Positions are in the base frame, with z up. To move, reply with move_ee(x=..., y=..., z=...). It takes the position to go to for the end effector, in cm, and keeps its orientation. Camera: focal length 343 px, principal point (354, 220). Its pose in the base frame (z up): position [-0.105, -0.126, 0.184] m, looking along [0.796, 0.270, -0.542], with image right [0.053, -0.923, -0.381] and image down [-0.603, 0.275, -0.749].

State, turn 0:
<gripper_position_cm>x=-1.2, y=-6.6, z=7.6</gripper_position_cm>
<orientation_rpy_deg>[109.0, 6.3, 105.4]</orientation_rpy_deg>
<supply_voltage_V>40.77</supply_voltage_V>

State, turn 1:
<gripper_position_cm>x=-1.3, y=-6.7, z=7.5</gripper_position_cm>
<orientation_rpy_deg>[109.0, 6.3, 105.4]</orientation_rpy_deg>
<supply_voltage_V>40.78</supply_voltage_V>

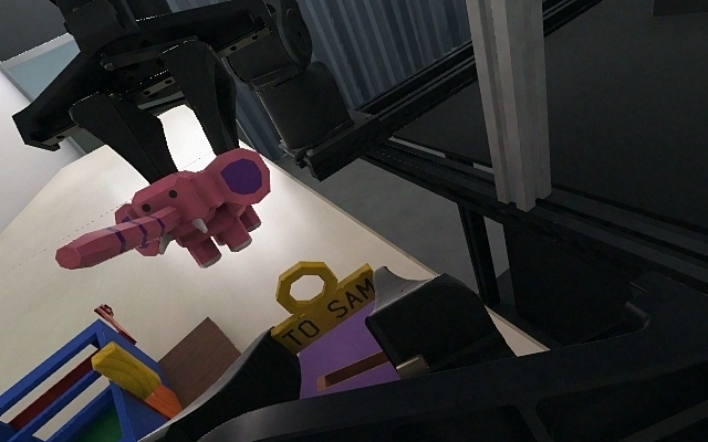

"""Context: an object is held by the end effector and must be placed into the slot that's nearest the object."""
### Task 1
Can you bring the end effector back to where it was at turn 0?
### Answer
move_ee(x=-1.2, y=-6.6, z=7.6)
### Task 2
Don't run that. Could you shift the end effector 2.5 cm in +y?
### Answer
move_ee(x=-1.3, y=-4.2, z=7.5)
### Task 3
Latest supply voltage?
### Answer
40.78 V
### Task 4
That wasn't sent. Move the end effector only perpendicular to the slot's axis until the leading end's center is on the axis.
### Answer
move_ee(x=-1.7, y=-7.3, z=7.5)
